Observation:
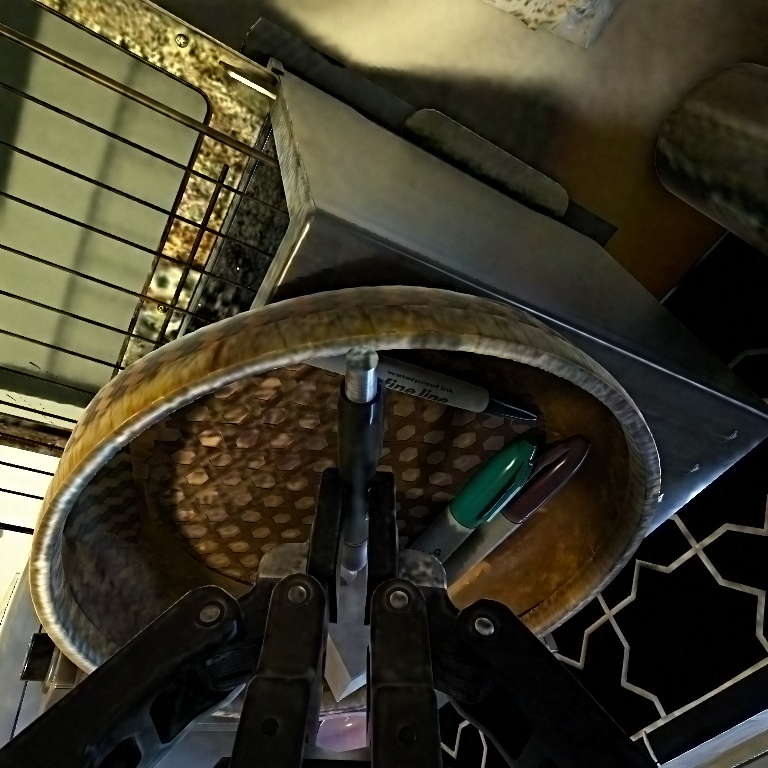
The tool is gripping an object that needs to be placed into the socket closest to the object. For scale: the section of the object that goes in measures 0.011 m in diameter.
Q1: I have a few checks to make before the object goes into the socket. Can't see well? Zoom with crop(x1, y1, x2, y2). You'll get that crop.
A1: crop(300, 530, 410, 640)
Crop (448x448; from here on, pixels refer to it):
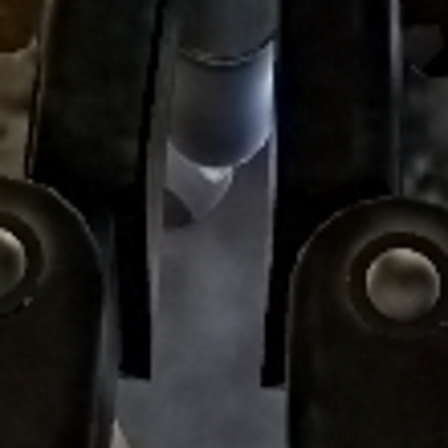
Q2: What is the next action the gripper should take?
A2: Swing the object's tail end 5° right and 3° to the far side, pivoting on its leading end. Move the object 5.8 mm left and 3.0 mm to the far side. Then guide it straight in.
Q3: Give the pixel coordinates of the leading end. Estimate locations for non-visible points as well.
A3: (214, 168)
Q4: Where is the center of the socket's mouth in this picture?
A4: (159, 153)
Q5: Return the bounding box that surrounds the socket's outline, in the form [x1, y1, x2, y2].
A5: [84, 80, 234, 230]
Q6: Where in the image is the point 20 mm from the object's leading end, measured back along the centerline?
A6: (217, 105)
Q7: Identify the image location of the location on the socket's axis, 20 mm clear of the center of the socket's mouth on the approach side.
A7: (180, 86)
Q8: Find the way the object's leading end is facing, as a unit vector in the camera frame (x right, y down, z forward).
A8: [-0.06, 0.57, 0.82]
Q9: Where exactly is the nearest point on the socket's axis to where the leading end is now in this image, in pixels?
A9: (169, 121)
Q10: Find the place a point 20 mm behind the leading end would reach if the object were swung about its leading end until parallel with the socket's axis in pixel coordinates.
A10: (239, 99)
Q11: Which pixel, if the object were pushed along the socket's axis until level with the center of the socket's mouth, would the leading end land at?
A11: (202, 199)
